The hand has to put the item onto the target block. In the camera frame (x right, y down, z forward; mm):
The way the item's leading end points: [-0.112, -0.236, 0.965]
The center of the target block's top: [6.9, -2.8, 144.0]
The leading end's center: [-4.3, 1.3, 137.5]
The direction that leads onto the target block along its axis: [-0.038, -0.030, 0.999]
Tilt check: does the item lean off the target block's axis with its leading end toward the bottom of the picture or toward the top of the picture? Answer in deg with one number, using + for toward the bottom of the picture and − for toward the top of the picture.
-12
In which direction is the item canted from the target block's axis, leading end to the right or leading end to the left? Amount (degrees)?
4° left
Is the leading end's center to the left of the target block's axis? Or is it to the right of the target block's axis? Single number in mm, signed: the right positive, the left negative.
-11.4
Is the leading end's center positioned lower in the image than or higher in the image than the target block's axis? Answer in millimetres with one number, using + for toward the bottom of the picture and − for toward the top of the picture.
3.9
